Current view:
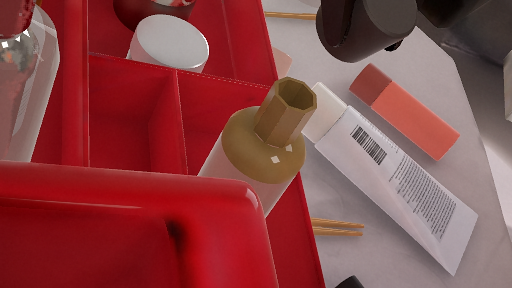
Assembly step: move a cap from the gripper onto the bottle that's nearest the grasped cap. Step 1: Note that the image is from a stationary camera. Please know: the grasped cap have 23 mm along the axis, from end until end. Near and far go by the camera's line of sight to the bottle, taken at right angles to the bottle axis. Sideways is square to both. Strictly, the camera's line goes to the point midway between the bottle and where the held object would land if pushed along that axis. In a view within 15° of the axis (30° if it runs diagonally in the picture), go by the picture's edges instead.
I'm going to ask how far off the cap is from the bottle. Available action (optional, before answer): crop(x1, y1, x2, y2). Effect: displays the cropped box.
crop(180, 0, 390, 210)
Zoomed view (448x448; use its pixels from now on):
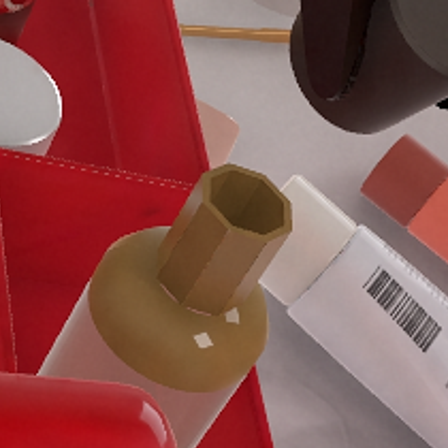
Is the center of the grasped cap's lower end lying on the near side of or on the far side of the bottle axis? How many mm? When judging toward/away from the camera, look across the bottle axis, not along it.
7 mm to the near side
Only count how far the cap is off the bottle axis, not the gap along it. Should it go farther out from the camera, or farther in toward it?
Farther out from the camera, 7 mm.
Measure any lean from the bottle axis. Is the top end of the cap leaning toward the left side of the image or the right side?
Right side
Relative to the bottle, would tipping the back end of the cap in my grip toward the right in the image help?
No
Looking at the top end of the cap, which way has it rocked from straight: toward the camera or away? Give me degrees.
Toward the camera, 16.0°
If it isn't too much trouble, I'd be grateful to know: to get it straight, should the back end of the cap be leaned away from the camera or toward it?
Away
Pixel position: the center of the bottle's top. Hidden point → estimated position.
[247, 201]
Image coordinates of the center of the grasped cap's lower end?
[346, 66]
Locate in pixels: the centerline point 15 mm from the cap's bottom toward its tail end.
[412, 27]
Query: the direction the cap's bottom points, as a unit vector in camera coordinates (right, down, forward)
[-0.52, 0.24, 0.82]
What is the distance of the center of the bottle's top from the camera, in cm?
27.0 cm
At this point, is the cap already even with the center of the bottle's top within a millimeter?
No
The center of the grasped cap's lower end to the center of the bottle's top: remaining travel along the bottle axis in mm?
37 mm
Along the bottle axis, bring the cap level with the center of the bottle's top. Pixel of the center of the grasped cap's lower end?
[242, 228]
